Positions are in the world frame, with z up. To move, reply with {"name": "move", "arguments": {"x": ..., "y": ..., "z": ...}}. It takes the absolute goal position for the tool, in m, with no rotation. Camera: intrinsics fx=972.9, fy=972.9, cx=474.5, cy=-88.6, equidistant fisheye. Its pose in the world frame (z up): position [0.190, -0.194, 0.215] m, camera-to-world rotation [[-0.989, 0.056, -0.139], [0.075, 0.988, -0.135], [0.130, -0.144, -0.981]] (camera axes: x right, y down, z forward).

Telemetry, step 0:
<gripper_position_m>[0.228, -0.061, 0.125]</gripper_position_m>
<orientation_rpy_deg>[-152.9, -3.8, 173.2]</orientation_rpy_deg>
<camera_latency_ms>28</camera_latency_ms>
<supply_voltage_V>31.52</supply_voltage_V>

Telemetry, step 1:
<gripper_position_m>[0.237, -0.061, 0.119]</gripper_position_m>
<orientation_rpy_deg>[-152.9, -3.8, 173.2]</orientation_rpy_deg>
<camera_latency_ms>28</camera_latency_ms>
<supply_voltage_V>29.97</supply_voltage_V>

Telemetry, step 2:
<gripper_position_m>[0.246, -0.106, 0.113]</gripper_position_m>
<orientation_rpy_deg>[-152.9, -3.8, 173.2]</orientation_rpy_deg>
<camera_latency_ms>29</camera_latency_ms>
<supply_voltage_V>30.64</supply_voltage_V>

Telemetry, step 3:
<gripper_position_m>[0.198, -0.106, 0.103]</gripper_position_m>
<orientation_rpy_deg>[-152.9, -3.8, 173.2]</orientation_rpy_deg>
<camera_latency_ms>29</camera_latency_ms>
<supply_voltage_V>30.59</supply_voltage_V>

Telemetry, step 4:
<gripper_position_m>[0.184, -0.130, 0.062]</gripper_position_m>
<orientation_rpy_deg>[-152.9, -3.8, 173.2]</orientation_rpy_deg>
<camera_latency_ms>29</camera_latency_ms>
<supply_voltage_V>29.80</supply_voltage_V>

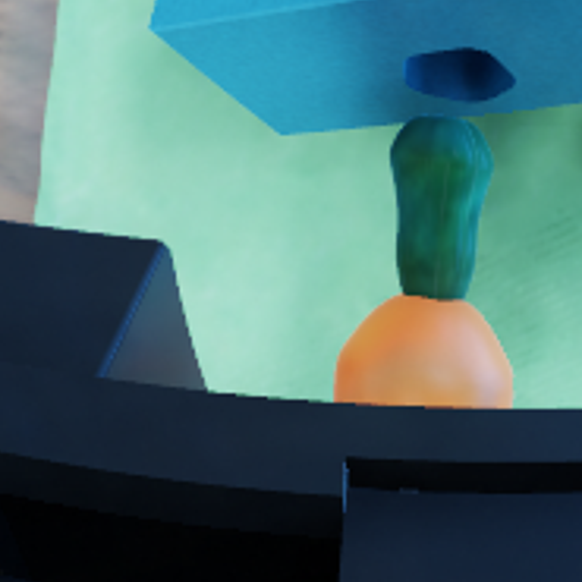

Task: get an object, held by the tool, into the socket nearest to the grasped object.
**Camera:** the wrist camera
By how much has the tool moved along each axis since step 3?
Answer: [-0.014, -0.024, -0.041]
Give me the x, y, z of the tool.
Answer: [0.184, -0.130, 0.062]
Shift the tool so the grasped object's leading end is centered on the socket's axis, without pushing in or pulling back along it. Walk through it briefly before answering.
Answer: Now at [0.184, -0.130, 0.062]
Move by [-0.002, -0.003, 0.006]
x: 0.184 - 0.002 = 0.182
y: -0.130 - 0.003 = -0.133
z: 0.062 + 0.006 = 0.068
Answer: {"name": "move", "arguments": {"x": 0.182, "y": -0.133, "z": 0.068}}
